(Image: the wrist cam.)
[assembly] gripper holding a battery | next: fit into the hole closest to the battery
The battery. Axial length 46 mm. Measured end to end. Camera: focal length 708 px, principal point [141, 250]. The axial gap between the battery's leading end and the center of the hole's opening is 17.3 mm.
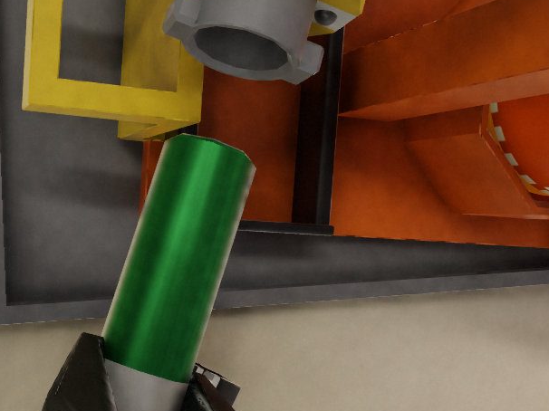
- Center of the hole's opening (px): [238, 54]
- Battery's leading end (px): [211, 149]
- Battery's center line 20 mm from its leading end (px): [173, 269]
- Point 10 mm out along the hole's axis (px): [222, 110]
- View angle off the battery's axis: 75.6°
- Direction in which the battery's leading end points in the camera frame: [0.31, -0.95, 0.09]
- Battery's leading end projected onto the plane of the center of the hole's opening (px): [240, 49]
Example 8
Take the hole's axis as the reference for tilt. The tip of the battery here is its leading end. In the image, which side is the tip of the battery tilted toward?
Right
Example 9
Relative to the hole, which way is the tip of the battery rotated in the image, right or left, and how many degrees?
Right, 1.8 degrees
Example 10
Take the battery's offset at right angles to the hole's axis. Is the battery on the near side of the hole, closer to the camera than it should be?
Yes
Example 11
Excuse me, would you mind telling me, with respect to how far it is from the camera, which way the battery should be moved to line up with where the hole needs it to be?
Farther from the camera
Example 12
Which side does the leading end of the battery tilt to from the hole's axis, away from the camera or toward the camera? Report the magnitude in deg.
1.3° toward
